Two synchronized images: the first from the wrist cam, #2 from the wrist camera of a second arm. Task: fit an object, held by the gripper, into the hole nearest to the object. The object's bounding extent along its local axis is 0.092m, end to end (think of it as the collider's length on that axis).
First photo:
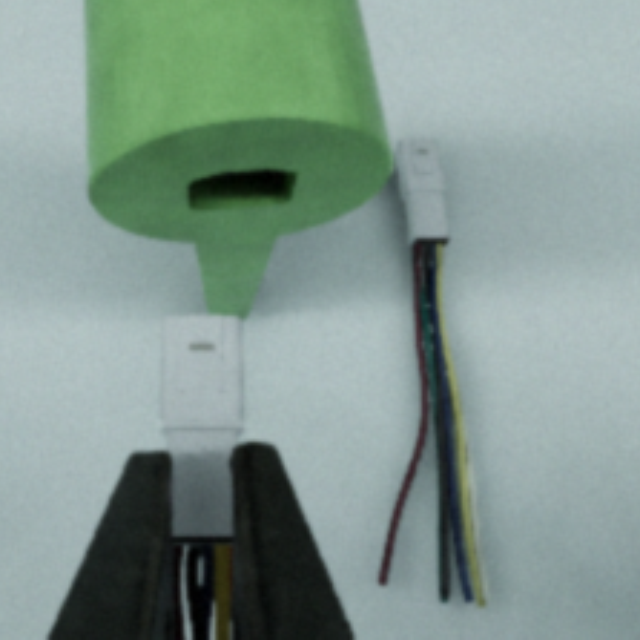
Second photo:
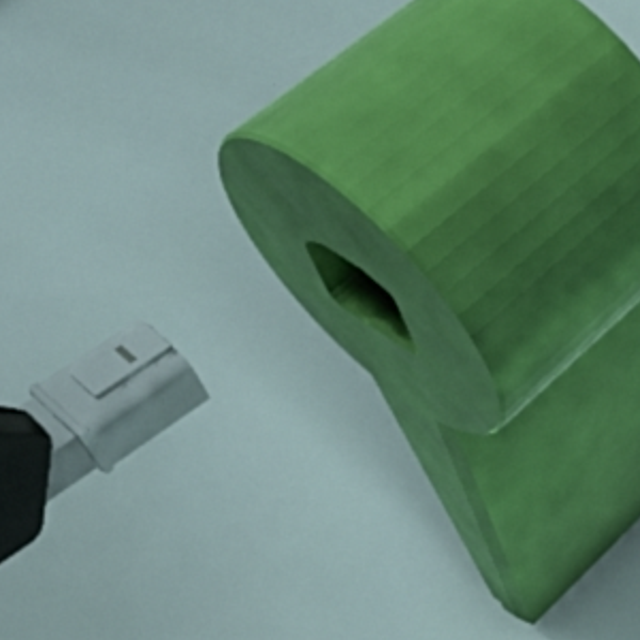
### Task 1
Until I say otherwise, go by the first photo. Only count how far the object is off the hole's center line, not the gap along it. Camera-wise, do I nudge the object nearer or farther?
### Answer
farther
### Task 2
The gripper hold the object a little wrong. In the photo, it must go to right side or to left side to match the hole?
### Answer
Right side
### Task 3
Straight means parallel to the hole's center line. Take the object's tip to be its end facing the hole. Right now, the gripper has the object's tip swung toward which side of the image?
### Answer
Right
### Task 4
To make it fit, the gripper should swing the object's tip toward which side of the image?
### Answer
Left
